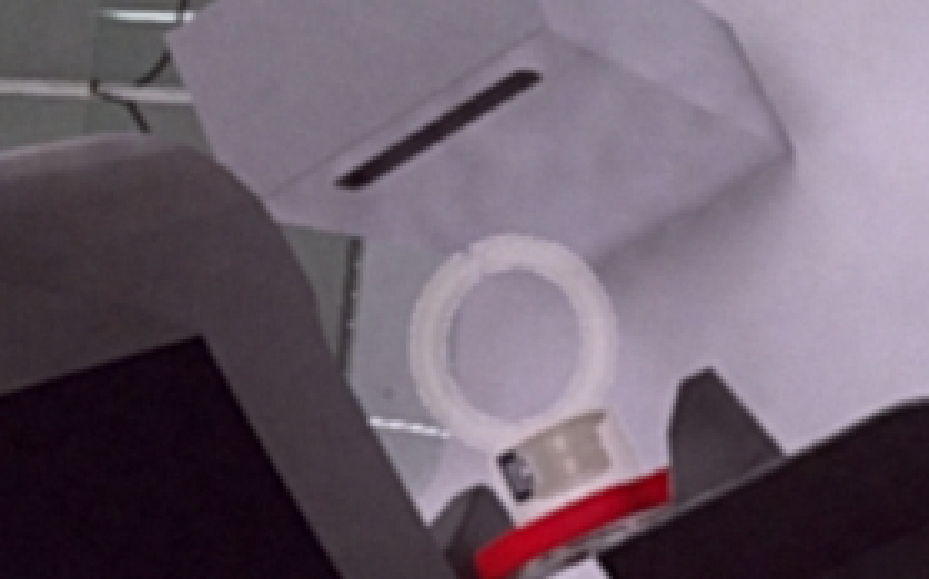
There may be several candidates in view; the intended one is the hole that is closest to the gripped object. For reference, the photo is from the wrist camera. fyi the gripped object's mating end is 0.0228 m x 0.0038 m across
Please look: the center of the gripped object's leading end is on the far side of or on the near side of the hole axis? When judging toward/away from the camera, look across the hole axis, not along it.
Near side

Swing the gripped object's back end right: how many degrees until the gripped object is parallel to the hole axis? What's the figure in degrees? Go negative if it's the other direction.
0

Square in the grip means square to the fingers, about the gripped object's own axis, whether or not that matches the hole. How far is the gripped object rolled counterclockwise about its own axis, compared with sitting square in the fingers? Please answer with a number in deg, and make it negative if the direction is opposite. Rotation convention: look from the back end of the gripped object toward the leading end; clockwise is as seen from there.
1

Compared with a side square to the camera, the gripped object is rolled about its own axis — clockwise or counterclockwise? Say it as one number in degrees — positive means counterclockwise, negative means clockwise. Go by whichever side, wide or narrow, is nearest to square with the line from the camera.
20

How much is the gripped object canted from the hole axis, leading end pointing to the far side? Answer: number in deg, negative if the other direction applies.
0

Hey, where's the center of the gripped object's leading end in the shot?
(469, 249)

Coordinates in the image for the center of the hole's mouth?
(437, 131)

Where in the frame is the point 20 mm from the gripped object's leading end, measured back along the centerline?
(545, 418)

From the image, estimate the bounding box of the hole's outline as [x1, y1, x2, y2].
[327, 65, 547, 192]

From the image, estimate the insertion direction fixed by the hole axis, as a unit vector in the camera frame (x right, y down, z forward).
[-0.41, -0.87, 0.26]

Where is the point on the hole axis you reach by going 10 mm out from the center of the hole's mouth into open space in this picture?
(473, 209)

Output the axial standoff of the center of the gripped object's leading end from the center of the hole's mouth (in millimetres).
15.2

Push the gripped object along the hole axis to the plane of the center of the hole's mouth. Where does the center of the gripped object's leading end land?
(412, 126)
